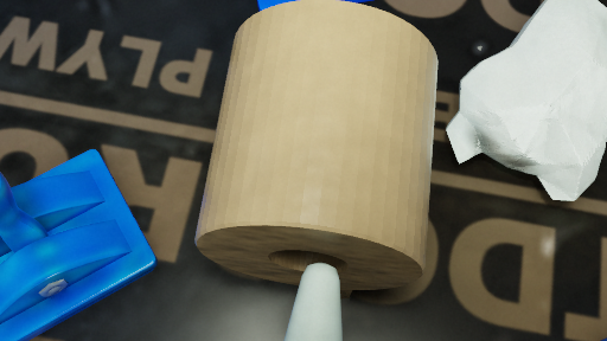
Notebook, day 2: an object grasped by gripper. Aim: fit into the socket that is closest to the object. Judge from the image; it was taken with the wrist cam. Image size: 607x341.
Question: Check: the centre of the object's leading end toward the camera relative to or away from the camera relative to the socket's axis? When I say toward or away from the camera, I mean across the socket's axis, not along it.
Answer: Toward
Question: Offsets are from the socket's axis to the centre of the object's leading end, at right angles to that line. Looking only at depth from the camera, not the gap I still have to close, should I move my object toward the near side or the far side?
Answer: Toward the far side.
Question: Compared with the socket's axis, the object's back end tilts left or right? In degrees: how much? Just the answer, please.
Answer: Right, 1 degree
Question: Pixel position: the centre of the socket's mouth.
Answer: (308, 262)
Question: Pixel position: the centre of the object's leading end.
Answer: (322, 264)
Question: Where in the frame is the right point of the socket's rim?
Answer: (348, 267)
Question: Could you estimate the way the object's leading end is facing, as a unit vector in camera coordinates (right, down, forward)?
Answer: [0.12, -0.92, 0.38]
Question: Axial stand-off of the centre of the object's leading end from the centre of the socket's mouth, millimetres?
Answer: 3.4 mm
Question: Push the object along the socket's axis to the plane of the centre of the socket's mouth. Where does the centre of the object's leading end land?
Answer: (324, 245)
